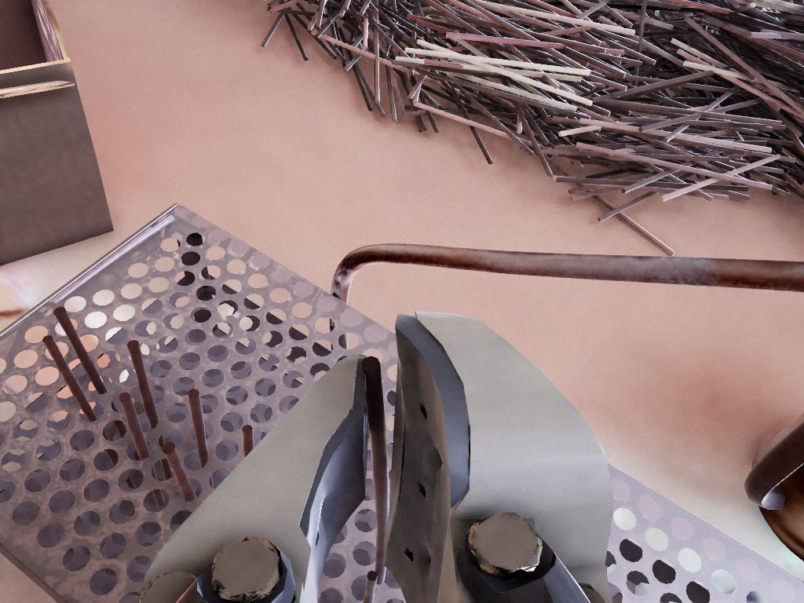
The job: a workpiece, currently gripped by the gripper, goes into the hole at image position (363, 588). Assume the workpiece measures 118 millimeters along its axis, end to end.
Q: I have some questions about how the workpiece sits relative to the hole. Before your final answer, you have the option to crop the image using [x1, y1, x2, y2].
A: [320, 503, 420, 603]
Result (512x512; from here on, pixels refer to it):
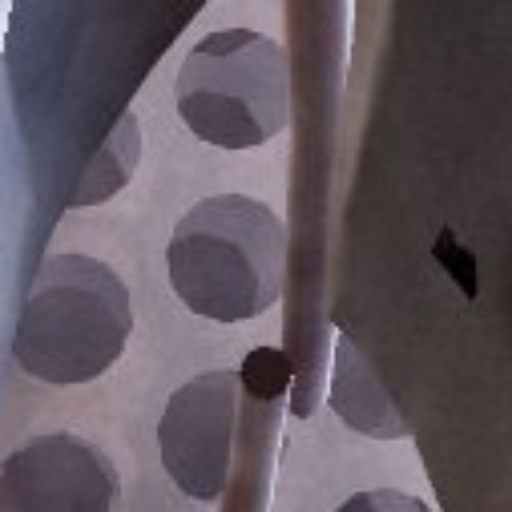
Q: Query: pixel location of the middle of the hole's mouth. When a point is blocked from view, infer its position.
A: [223, 436]
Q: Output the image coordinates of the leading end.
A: [303, 393]
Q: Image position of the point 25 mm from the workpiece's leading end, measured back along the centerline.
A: [298, 251]
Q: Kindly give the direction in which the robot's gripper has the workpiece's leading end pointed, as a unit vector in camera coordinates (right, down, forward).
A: [-0.01, 0.61, 0.79]
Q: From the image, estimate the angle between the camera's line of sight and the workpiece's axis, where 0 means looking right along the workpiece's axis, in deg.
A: 16
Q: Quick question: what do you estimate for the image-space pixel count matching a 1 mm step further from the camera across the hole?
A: 17.0
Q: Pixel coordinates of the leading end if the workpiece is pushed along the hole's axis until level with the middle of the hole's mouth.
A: [285, 467]
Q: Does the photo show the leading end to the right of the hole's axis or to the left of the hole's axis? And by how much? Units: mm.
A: 4 mm right
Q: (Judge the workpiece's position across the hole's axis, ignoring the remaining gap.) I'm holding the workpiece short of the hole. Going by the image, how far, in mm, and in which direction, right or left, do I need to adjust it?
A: 4 mm, left
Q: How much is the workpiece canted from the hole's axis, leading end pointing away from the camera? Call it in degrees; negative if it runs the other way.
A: 1
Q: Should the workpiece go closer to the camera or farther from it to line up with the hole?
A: Farther
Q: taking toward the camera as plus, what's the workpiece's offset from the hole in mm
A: +1 mm
